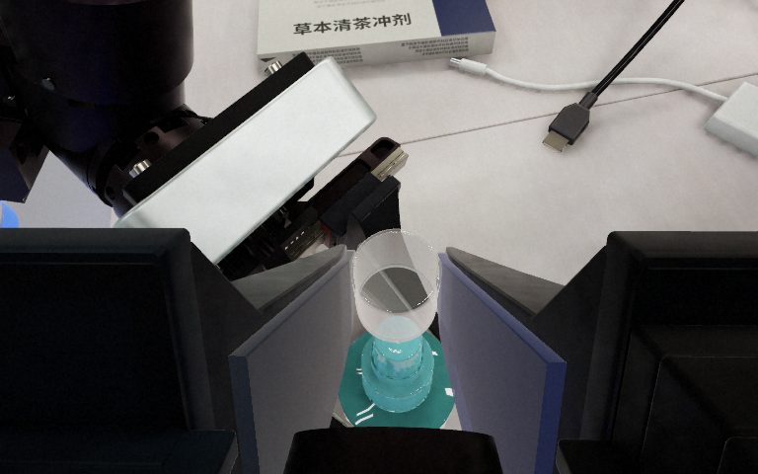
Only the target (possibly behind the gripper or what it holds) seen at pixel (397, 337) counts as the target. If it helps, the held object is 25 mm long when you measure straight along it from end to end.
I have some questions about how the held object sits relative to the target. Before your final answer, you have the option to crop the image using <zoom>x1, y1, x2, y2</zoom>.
<zoom>290, 220, 480, 410</zoom>
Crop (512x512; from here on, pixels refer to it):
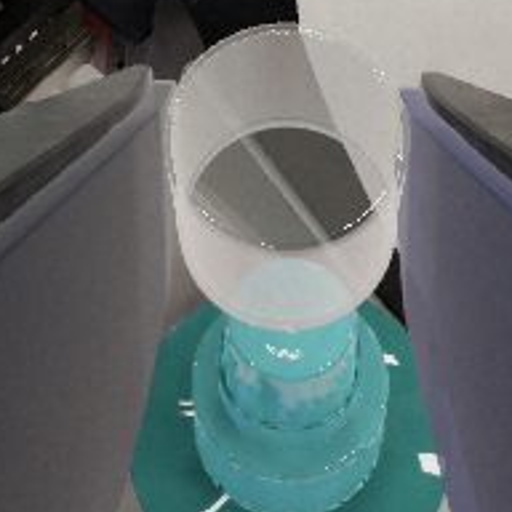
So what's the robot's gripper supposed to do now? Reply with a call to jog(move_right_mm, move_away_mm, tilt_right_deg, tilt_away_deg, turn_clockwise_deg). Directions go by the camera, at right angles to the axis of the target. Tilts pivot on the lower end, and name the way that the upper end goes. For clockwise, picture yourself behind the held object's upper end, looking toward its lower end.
jog(0.3, 0.1, 0, 7, 0)
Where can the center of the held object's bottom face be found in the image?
(286, 222)
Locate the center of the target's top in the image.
(290, 316)
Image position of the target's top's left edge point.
(225, 317)
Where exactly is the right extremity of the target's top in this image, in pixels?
(356, 316)
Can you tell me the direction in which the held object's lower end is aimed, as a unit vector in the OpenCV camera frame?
[0.03, 0.40, 0.91]
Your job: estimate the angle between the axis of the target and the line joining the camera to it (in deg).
19
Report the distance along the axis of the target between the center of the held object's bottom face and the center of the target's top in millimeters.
27 mm
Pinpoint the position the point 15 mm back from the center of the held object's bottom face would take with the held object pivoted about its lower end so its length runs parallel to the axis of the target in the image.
(286, 152)
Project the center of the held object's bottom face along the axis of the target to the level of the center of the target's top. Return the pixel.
(288, 317)
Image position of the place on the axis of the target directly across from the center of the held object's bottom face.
(289, 222)
